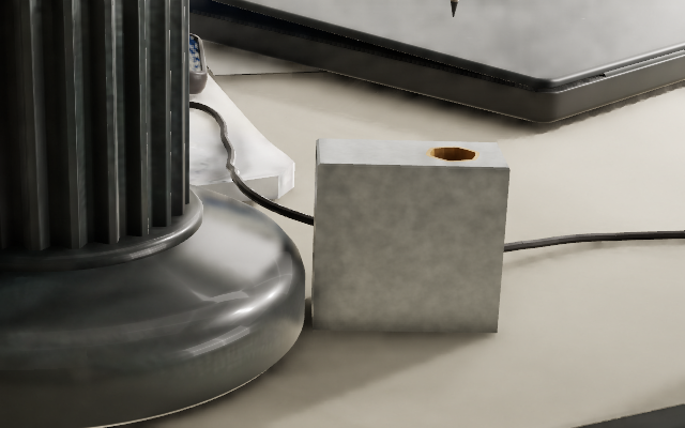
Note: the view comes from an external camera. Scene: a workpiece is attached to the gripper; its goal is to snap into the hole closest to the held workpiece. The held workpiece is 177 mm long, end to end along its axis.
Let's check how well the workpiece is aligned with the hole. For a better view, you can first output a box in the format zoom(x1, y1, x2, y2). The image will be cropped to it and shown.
zoom(300, 0, 560, 260)
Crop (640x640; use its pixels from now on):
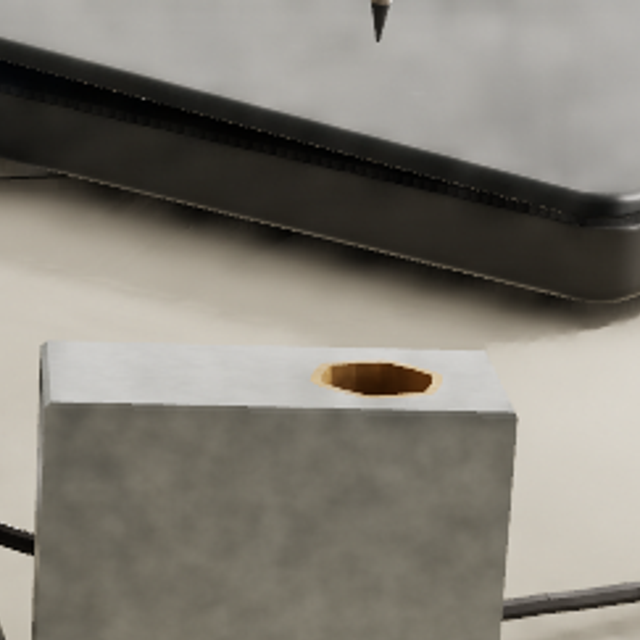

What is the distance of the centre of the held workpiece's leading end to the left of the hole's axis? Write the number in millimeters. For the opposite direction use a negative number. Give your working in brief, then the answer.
Lower end at (377, 41), hole at (376, 378)
Gap along the axis ≈ 37.6 mm
Pushed straight in, it lands at (355, 397)
Its miss has a component of 20.0 px left
Scale that way ≈ 9.48 px/mm
Offset = 20.0 / 9.48 = 2.1 mm
Final answer: 2.1

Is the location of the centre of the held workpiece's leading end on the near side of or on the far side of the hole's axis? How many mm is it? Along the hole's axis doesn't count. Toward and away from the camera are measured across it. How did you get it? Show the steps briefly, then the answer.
Lower end at (377, 41), hole at (376, 378)
Gap along the axis ≈ 37.6 mm
Pushed straight in, it lands at (355, 397)
Its miss has a component of 20.3 px to the near side
Scale that way ≈ 2.74 px/mm
Offset = 20.3 / 2.74 = 7.4 mm
Final answer: 7.4 mm to the near side

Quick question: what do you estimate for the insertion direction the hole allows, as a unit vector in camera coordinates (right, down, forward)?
[-0.04, 0.94, 0.33]

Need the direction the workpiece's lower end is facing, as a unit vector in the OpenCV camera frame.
[-0.05, 0.94, 0.33]
